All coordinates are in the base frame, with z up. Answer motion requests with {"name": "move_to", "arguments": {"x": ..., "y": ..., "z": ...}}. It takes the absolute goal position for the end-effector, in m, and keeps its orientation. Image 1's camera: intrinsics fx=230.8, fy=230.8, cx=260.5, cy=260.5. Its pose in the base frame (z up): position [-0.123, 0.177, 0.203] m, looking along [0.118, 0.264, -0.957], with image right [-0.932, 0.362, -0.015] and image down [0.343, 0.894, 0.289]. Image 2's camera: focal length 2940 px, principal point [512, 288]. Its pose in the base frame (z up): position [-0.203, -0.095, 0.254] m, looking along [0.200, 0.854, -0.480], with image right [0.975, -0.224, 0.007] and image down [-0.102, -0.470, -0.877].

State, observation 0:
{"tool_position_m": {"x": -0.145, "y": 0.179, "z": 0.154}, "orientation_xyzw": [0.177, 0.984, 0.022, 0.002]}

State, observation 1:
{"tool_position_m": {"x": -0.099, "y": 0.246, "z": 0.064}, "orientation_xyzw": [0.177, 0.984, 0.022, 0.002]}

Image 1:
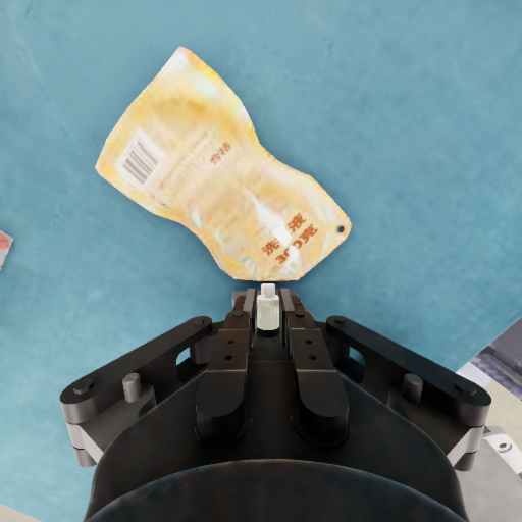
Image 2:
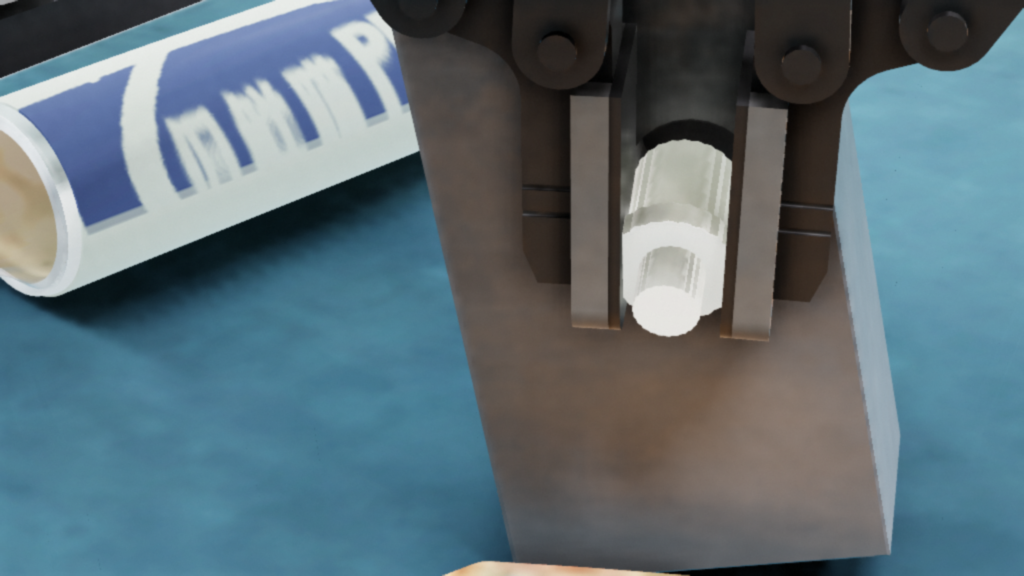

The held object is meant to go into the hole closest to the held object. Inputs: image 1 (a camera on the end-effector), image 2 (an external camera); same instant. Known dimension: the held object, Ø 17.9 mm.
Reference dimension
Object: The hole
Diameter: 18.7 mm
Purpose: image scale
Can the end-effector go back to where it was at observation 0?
{"name": "move_to", "arguments": {"x": -0.145, "y": 0.179, "z": 0.154}}
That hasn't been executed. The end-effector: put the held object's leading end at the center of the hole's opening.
{"name": "move_to", "arguments": {"x": -0.097, "y": 0.249, "z": 0.062}}
